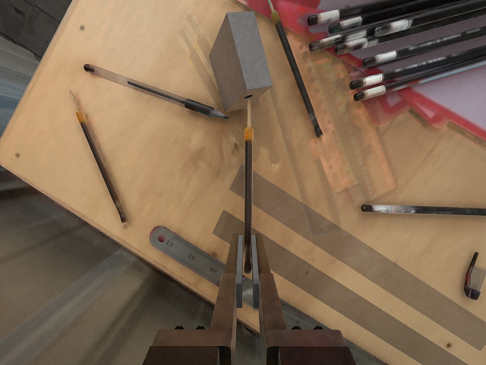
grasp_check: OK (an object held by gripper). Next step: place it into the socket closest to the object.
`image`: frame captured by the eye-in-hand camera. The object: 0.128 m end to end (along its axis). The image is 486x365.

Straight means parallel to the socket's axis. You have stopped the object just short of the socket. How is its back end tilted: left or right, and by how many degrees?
Left, 16°
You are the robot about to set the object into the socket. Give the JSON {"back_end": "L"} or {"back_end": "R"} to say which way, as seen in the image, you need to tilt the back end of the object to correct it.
{"back_end": "R"}
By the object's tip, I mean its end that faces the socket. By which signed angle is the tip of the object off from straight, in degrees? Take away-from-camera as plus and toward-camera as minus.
+6°
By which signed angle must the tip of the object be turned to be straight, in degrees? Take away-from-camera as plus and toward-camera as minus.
-6°
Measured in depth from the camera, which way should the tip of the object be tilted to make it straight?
Toward the camera
